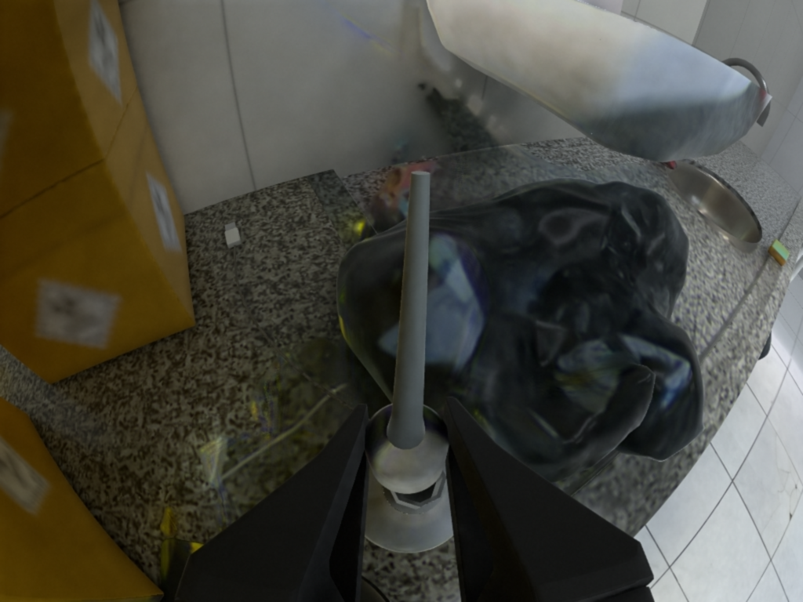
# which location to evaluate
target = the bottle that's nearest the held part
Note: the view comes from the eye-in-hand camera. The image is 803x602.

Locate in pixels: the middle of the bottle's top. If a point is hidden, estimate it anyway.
[418, 479]

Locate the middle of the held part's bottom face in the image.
[407, 458]

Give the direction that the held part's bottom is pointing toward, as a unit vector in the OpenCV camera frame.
[0.03, 0.69, 0.73]

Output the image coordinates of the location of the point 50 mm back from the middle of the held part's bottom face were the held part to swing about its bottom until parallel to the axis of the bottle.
[426, 409]

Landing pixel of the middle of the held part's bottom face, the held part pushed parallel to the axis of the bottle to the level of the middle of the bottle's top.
[405, 462]

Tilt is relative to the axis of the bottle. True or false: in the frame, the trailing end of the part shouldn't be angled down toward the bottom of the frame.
False

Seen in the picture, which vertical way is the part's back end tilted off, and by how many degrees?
Up, 7°

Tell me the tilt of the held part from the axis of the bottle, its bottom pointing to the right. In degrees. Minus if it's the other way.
5

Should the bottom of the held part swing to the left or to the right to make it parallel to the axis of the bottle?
left

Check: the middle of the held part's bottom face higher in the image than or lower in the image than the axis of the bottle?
higher

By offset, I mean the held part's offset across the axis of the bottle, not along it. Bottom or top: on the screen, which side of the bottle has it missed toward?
top

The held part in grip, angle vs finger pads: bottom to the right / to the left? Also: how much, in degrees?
right, 1 degree
